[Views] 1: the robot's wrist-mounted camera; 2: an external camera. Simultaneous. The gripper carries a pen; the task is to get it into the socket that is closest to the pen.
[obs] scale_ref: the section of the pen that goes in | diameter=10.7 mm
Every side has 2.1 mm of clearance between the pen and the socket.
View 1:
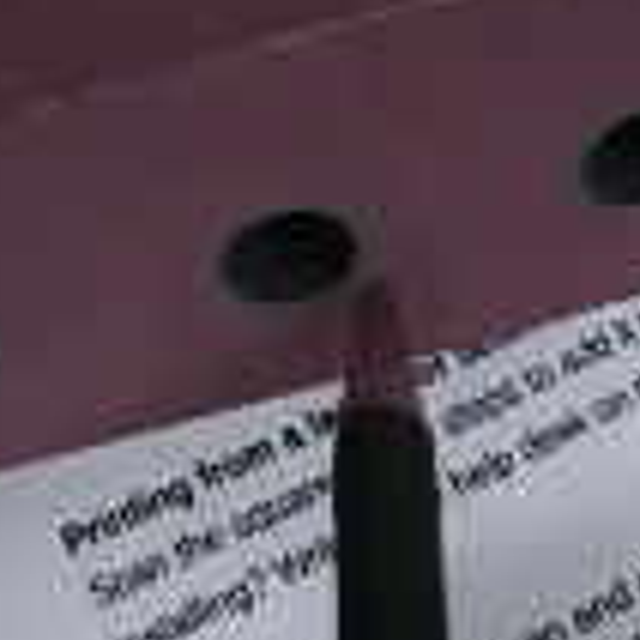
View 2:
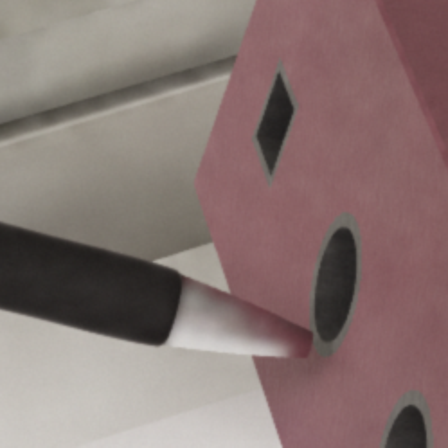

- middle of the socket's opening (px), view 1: [288, 258]
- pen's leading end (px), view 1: [376, 290]
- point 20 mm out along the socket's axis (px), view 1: [324, 407]
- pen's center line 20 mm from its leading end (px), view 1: [383, 447]
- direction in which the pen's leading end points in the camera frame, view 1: [-0.04, -0.76, 0.64]
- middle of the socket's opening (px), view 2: [335, 284]
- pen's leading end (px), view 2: [309, 345]
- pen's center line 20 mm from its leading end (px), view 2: [158, 306]
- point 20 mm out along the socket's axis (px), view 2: [188, 260]
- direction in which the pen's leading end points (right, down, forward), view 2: [0.96, 0.25, 0.09]
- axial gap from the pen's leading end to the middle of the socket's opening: 3.8 mm
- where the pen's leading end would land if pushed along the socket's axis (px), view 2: [337, 349]
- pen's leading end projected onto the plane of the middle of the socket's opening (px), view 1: [369, 264]

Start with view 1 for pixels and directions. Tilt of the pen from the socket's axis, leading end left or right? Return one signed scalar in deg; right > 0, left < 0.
10

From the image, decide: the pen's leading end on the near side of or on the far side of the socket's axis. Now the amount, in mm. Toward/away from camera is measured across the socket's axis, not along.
4.4 mm to the far side

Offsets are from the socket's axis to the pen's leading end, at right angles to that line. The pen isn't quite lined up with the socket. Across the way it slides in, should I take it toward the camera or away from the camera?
toward

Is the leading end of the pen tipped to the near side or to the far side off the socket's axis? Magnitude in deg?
0 deg

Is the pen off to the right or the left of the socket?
It's off to the right.

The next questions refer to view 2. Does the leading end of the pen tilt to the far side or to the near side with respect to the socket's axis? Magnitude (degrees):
9 deg to the near side
